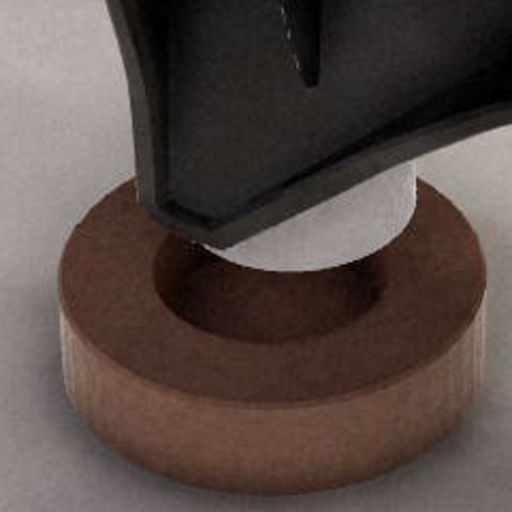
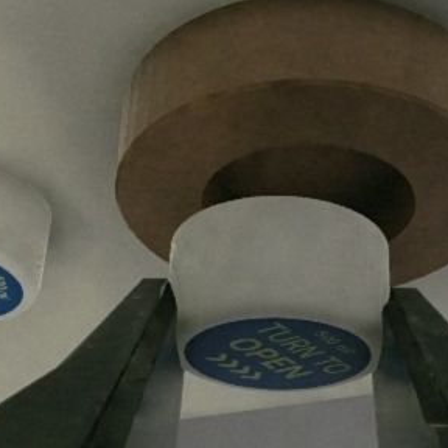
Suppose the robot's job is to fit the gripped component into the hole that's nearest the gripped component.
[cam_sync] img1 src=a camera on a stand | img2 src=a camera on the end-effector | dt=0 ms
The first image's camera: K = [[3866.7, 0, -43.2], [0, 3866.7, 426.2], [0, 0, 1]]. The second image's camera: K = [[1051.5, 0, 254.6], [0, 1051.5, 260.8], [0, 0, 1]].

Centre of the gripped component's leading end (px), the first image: [299, 202]
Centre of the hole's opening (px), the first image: [270, 267]
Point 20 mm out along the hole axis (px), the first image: [268, 144]
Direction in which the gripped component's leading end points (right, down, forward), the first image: [0.11, 0.77, 0.63]
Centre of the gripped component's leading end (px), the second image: [279, 251]
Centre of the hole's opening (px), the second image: [307, 207]
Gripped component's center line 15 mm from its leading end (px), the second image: [277, 350]
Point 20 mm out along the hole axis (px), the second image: [307, 330]
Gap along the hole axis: 8.8 mm
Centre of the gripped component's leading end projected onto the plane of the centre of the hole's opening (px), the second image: [280, 198]
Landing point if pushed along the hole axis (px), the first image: [300, 255]
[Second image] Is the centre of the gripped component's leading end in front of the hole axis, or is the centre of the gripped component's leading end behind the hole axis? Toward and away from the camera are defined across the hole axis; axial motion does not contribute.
In front
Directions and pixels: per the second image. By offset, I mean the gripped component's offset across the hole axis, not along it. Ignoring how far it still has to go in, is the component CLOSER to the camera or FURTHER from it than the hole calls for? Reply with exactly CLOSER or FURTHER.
CLOSER
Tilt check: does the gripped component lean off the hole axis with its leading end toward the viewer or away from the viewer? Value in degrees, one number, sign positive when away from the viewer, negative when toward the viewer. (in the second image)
-3
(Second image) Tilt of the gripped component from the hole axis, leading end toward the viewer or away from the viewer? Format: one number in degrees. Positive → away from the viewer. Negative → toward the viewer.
-3
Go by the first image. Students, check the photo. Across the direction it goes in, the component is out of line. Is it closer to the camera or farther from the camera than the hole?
Farther
